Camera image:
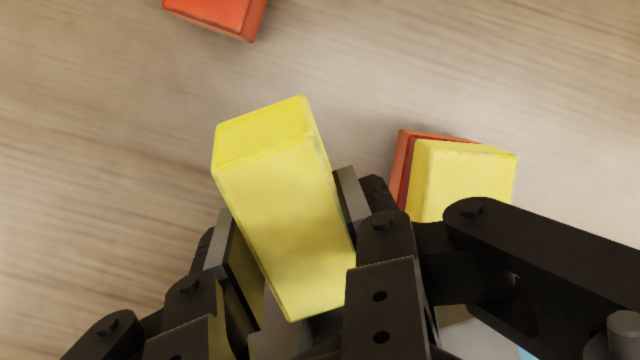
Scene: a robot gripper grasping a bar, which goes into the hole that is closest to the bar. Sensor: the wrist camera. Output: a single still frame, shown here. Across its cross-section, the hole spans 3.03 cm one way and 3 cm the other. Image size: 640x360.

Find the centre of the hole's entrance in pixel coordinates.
x=343, y=320
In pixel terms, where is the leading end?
x=325, y=280
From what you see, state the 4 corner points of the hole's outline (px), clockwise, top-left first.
x=303, y=314, x=382, y=287, x=392, y=327, x=296, y=359
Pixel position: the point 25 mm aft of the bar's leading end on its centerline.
x=302, y=226
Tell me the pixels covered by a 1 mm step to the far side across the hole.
1.3
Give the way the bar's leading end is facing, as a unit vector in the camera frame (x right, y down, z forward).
[0.30, 0.80, 0.52]
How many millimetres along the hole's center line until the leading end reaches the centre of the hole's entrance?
11 mm
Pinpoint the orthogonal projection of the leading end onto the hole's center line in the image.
x=331, y=289
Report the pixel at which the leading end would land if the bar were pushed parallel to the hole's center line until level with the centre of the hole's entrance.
x=336, y=309
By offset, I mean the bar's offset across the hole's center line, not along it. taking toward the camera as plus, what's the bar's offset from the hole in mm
-10 mm
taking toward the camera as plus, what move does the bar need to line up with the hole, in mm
+10 mm
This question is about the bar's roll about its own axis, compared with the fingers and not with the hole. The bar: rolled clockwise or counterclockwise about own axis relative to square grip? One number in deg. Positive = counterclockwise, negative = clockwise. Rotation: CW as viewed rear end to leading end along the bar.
1
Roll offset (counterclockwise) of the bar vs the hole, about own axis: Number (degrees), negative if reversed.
2
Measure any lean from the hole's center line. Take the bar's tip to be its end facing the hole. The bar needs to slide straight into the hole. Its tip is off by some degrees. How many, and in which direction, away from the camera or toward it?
22 degrees, away from the camera.
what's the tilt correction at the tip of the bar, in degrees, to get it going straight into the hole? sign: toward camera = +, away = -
+22°
